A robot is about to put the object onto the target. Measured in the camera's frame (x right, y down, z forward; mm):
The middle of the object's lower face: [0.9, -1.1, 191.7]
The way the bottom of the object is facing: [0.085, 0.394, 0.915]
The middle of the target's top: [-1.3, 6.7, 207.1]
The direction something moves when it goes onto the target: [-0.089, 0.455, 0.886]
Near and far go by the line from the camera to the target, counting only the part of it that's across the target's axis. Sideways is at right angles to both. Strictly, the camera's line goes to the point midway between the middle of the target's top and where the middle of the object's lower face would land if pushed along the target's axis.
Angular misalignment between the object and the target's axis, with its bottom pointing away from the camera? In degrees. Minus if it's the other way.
+6
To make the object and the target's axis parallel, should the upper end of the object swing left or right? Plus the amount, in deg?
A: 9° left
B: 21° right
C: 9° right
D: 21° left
C
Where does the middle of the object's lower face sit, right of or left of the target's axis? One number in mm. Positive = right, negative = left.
+0.7
